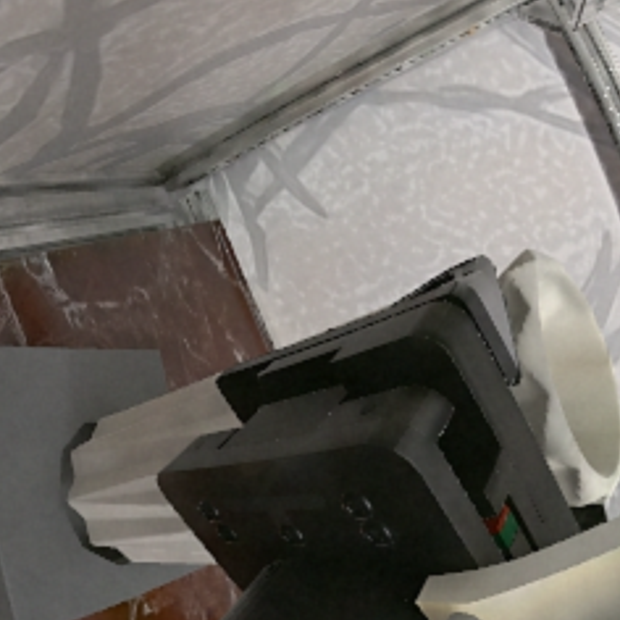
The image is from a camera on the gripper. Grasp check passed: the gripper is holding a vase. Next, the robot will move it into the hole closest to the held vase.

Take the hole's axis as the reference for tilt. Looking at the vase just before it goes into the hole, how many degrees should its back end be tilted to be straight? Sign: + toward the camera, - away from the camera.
-15.1°

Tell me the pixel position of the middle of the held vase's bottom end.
(133, 486)

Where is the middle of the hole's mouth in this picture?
(121, 489)

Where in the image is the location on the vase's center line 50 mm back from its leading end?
(184, 478)

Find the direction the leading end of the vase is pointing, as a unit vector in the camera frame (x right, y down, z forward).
[-0.61, 0.42, 0.67]

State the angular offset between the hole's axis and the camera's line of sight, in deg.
43.1°

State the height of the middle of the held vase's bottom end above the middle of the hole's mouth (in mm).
14.4 mm

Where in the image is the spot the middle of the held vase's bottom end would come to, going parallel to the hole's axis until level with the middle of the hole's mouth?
(116, 489)

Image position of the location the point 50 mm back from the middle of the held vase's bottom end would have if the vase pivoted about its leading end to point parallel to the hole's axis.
(204, 474)
